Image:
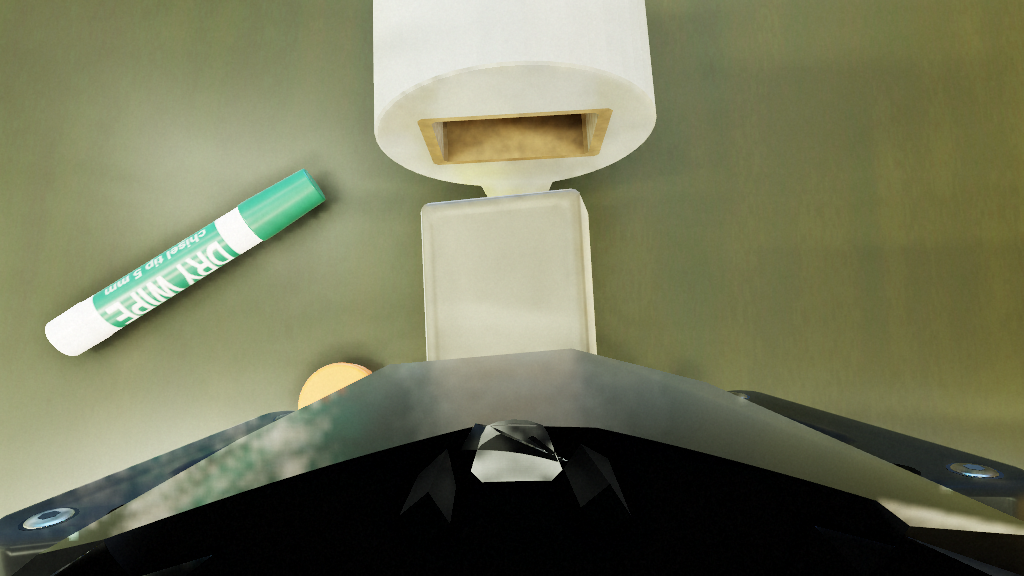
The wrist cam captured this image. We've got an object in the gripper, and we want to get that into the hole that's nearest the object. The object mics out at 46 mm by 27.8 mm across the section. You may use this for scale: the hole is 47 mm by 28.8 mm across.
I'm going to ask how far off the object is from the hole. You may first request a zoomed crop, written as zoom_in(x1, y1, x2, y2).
zoom_in(290, 40, 680, 430)
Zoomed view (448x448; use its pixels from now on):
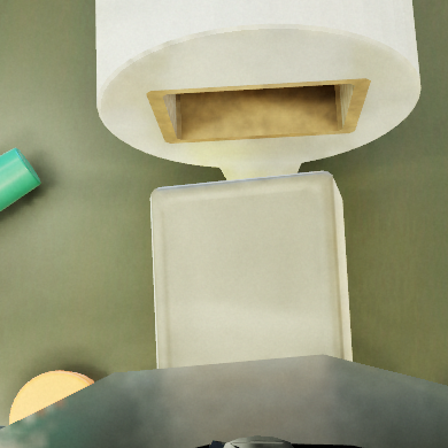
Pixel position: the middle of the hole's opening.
(259, 114)
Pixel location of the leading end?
(250, 189)
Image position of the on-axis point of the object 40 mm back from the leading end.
(258, 342)
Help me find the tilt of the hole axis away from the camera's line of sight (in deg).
66°
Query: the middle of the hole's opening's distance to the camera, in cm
18.2 cm
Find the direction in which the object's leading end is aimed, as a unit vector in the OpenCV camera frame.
[-0.05, -1.00, 0.07]
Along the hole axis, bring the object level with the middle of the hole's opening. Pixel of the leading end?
(246, 118)
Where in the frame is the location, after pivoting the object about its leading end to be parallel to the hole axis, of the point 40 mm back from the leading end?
(258, 341)
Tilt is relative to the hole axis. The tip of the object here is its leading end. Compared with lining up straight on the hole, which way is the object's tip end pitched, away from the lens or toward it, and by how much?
Toward the lens, 6°
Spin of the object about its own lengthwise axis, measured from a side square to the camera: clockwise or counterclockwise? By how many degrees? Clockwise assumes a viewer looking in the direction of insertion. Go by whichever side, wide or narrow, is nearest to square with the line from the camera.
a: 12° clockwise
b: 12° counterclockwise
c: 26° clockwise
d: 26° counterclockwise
b
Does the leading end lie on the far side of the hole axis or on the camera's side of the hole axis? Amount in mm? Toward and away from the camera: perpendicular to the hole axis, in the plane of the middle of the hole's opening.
far side, 3 mm
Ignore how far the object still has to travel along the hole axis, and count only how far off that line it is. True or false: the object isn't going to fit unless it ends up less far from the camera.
True
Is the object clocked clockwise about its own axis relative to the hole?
no
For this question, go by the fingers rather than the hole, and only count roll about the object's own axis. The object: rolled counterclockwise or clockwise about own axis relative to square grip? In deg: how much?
counterclockwise, 12°
